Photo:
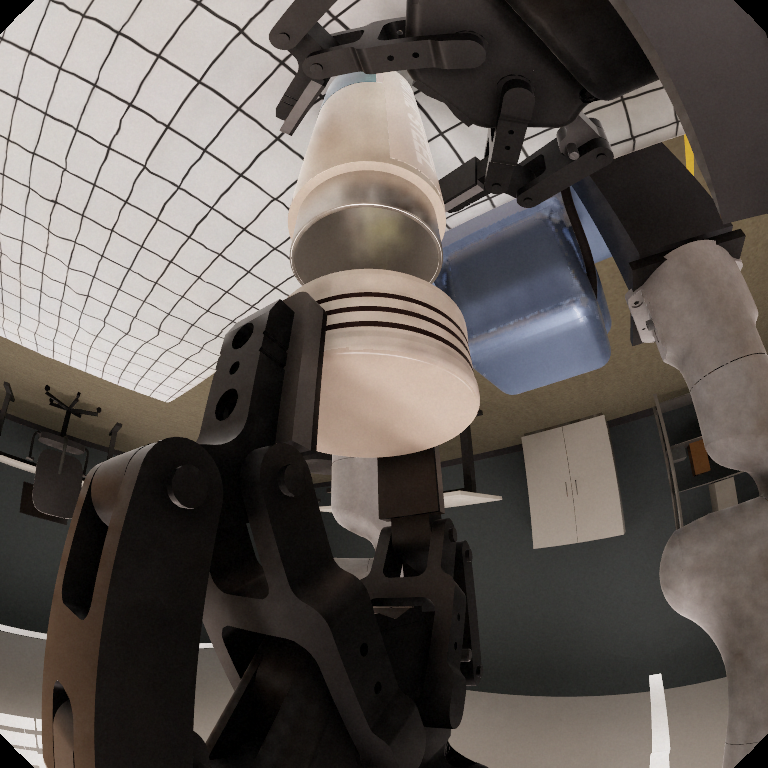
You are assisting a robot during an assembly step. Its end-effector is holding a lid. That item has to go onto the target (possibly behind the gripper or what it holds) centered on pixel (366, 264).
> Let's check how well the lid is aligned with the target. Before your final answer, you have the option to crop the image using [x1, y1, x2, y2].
[210, 110, 630, 530]
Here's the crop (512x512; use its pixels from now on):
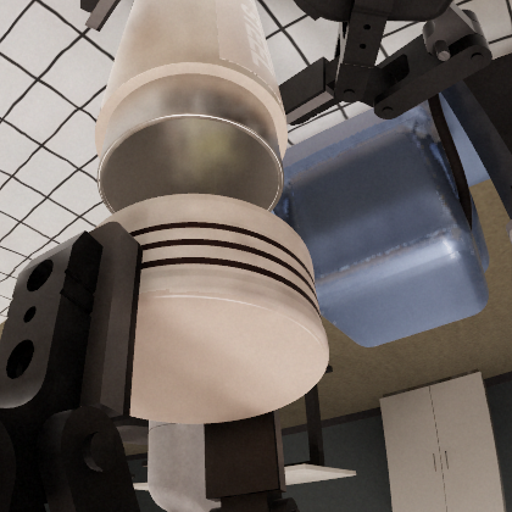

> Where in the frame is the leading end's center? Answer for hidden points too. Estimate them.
(193, 286)

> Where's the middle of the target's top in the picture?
(190, 188)

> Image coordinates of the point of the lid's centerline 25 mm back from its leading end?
(193, 370)

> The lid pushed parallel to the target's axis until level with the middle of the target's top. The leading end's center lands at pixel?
(193, 201)

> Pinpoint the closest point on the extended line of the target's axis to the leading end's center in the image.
(189, 274)

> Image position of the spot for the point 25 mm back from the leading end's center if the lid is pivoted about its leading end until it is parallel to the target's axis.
(193, 375)

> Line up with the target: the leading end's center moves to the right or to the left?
left

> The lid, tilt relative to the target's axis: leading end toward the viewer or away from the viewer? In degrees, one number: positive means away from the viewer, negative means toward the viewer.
+7

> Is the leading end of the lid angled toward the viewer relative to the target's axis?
no

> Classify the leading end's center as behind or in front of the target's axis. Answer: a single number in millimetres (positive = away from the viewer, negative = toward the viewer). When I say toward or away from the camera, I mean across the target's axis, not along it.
+6

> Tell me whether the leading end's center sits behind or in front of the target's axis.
behind

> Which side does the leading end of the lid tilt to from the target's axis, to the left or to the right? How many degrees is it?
0°
